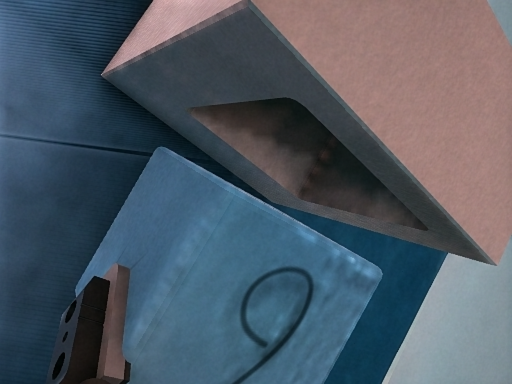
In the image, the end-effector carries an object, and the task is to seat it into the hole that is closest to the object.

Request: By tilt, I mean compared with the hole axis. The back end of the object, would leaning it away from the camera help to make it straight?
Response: No
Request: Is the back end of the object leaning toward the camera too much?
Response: No
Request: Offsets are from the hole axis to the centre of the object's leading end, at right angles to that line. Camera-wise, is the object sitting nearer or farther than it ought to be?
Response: farther
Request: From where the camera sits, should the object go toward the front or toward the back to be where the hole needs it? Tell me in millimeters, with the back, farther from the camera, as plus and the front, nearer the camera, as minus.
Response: -3.0 mm
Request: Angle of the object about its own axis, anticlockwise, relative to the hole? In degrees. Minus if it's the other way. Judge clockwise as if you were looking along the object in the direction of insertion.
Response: 1
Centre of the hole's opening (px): (297, 165)
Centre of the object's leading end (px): (263, 202)
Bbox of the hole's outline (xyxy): [181, 96, 434, 233]
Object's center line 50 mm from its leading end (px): (197, 321)
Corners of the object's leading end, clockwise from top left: (158, 143), (281, 211), (389, 273), (227, 184)
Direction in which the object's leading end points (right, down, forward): [0.49, -0.87, 0.01]
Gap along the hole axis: 17.8 mm
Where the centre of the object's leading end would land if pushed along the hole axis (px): (287, 161)
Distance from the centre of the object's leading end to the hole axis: 5.0 mm
